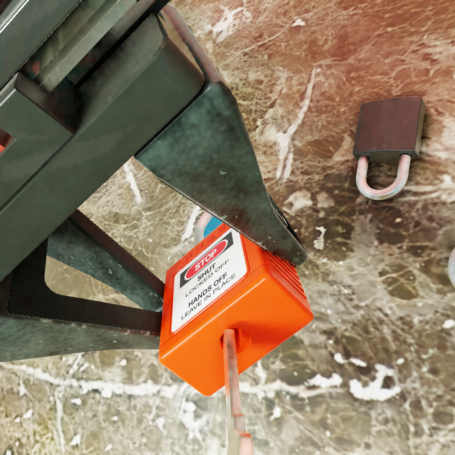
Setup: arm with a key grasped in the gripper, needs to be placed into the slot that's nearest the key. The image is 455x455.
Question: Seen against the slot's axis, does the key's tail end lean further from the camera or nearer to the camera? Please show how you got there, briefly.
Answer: If it were straight, the key would be seen about 39° from end-on
It's seen about 42° from end-on
Its tail end leans 42 - 39 = 3° further from the camera, so its leading end points nearer to the camera
So: further
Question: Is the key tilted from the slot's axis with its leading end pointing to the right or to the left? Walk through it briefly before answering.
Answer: Leading end at x=228, y=332
30 mm back along its center line: x=235, y=435
If it were straight, that would be at x=239, y=428
The difference has a component of 4.8 px to the left
At about 5.0 px/mm, that's 4.8 / 5.0 = 1.0 mm
Its tail end leans asin(1.0 / 30) = 2° that way, so its leading end points to the right
So: right
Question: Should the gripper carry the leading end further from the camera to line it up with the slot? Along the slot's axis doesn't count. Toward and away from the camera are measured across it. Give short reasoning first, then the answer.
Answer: Leading end at x=228, y=332, slot at x=235, y=341
Gap along the axis ≈ 1.0 mm
Pushed straight in, it lands at x=227, y=330
Its miss has a component of 11.7 px nearer to the camera
Scale that way ≈ 3.07 px/mm
Offset = 11.7 / 3.07 = 3.8 mm
So: yes
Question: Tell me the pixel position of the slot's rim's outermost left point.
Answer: x=219, y=343
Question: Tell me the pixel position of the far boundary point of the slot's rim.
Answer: x=237, y=353
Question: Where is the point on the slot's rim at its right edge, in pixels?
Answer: x=251, y=338
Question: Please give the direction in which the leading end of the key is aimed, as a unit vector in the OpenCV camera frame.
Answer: [-0.05, -0.50, 0.87]
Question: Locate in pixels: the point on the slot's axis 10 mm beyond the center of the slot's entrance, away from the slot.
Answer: x=239, y=367
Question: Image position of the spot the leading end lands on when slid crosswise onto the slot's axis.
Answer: x=235, y=343
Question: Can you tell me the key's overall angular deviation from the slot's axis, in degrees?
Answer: 4
